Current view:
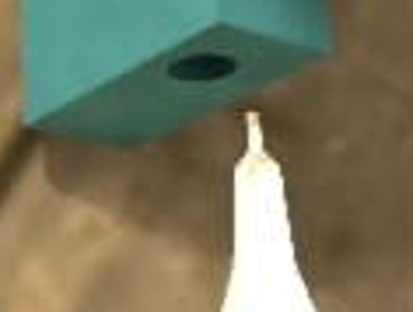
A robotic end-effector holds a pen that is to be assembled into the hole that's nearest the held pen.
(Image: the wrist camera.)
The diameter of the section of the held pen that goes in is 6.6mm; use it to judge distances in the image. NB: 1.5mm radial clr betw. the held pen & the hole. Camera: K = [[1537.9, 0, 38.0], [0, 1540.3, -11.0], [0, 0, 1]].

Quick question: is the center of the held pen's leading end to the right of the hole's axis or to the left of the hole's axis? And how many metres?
Right, 0.006 m
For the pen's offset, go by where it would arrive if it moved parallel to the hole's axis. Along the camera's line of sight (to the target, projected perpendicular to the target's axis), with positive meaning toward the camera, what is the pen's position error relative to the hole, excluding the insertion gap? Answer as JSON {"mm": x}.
{"mm": -4}
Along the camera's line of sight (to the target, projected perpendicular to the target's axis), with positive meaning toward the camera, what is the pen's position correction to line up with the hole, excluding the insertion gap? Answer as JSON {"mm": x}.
{"mm": 4}
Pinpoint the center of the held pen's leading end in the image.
(252, 113)
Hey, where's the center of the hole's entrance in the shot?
(202, 68)
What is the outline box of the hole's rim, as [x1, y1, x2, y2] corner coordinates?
[167, 54, 237, 81]
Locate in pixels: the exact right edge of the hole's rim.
(237, 65)
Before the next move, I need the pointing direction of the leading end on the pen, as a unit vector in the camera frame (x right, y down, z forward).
[-0.03, -0.94, 0.33]
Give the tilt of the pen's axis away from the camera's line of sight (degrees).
75 degrees
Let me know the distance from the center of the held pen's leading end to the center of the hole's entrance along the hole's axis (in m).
0.006 m
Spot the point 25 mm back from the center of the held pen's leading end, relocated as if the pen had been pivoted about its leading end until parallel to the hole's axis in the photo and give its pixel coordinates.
(270, 291)
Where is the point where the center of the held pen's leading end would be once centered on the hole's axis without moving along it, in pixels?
(205, 106)
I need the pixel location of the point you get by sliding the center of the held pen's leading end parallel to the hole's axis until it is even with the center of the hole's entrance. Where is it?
(249, 75)
